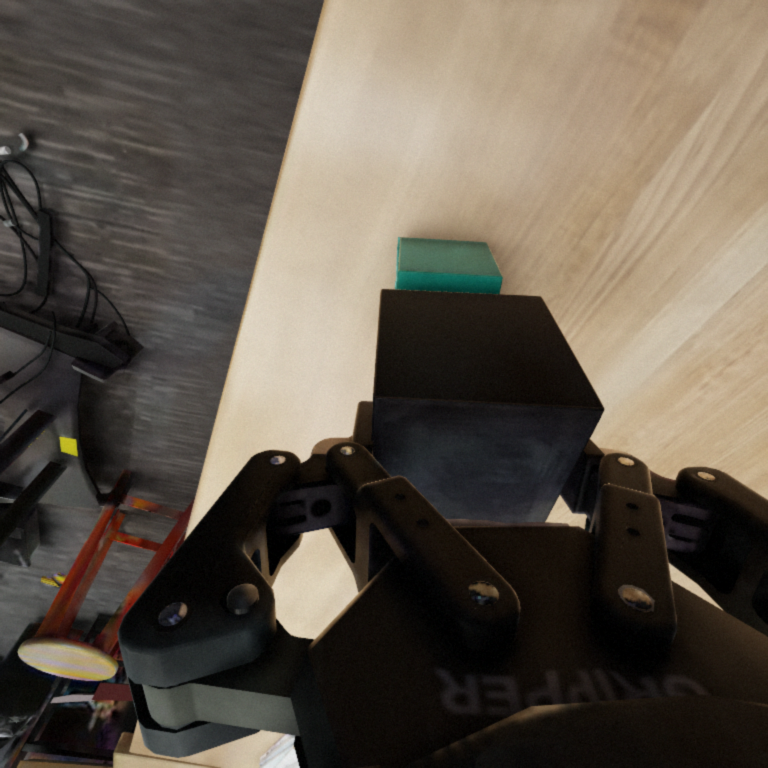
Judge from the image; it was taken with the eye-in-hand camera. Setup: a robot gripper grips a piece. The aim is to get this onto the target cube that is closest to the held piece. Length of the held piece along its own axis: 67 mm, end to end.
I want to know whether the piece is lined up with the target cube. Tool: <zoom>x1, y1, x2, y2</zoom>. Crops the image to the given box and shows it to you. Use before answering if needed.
<zoom>280, 180, 610, 510</zoom>
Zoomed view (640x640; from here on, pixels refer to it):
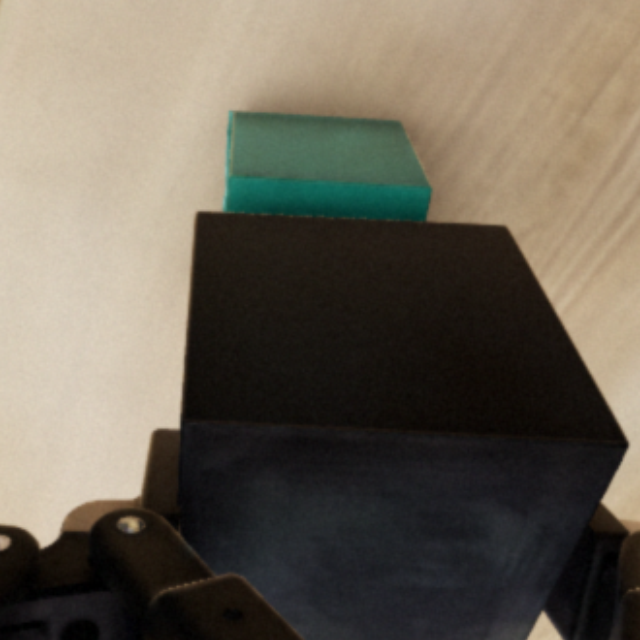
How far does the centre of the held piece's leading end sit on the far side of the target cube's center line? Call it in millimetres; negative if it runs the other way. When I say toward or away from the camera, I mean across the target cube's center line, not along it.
15
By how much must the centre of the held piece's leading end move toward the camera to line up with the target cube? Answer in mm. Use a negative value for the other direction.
15
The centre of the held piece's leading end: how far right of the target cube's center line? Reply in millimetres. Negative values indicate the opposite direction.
0
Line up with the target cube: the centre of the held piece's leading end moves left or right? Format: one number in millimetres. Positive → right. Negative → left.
0
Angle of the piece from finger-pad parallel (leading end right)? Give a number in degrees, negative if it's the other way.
0
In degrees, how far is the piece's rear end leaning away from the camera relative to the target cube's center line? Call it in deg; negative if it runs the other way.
4
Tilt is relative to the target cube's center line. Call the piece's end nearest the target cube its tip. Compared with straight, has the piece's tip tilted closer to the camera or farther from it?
Closer to the camera.
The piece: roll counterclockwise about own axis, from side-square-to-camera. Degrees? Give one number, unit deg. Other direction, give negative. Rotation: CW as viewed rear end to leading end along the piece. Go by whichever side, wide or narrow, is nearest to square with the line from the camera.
-15
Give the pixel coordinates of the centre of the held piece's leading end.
(328, 343)
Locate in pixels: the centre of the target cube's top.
(317, 276)
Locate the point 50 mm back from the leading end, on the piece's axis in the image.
(354, 501)
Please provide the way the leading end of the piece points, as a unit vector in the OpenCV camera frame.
[0.03, -0.64, 0.77]
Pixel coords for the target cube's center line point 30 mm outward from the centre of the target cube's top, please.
(327, 347)
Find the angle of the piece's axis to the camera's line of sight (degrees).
37°
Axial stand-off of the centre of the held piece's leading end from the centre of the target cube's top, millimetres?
6 mm
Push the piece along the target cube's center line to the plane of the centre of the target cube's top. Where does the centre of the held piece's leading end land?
(327, 330)
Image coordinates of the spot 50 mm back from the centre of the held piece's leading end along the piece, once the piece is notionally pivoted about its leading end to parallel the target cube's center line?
(348, 490)
